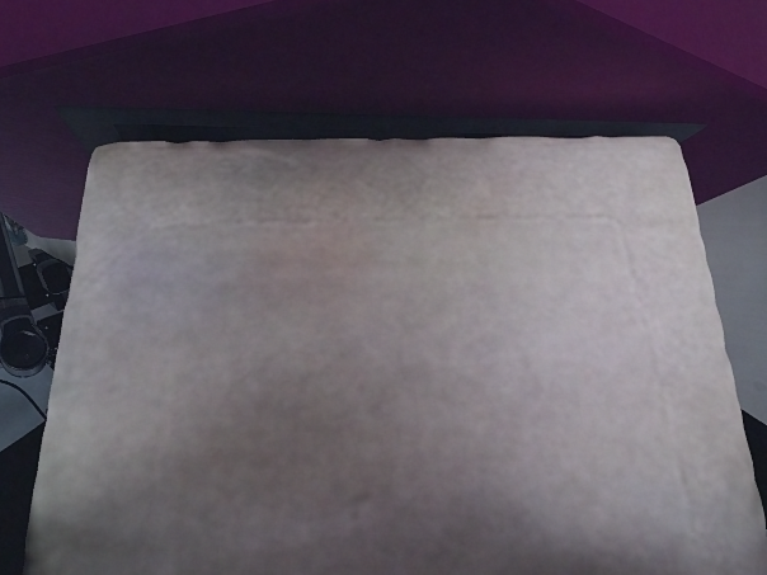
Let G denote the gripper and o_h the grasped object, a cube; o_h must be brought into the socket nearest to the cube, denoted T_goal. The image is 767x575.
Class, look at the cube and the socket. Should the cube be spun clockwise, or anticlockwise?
clockwise

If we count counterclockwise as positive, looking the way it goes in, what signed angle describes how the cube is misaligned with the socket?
6.8°

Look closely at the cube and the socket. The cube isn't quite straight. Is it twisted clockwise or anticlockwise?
anticlockwise

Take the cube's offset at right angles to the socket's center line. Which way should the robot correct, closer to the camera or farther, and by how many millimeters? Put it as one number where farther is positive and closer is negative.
+11.8 mm

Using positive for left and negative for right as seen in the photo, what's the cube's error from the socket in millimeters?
-3.8 mm

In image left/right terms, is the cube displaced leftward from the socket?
No

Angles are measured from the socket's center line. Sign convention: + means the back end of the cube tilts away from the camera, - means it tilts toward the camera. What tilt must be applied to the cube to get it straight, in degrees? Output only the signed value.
+15.9
